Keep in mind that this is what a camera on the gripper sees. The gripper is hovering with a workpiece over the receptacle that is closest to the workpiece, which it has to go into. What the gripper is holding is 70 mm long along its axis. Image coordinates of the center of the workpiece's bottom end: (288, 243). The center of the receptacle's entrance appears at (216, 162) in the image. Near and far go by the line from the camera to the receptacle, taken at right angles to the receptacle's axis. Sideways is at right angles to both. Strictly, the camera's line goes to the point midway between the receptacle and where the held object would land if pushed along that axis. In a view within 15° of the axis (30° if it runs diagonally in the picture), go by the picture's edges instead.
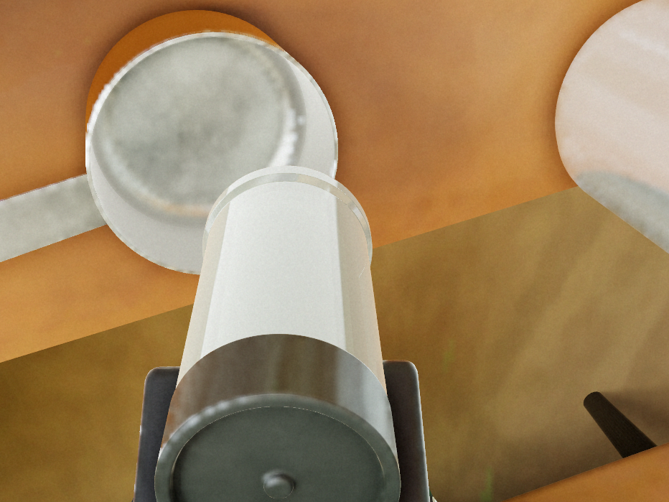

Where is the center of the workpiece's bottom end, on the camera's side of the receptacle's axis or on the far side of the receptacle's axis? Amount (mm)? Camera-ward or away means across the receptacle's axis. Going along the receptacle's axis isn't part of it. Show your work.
Leading end at (288, 243), receptacle at (216, 162)
Gap along the axis ≈ 25.5 mm
Pushed straight in, it lands at (262, 194)
Its miss has a component of 48.2 px away from the camera
Scale that way ≈ 4.27 px/mm
Offset = 48.2 / 4.27 = 11.3 mm
Answer: Far side, 11.3 mm

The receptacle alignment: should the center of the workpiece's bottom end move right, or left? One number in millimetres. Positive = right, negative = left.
-5.8

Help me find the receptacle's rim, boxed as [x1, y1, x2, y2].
[90, 36, 334, 271]

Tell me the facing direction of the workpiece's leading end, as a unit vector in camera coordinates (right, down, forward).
[-0.03, -0.54, 0.84]

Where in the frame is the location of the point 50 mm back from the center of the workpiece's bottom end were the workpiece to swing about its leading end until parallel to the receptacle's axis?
(363, 386)

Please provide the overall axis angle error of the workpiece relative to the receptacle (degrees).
14°

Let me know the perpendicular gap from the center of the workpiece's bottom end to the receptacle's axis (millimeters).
12.7 mm
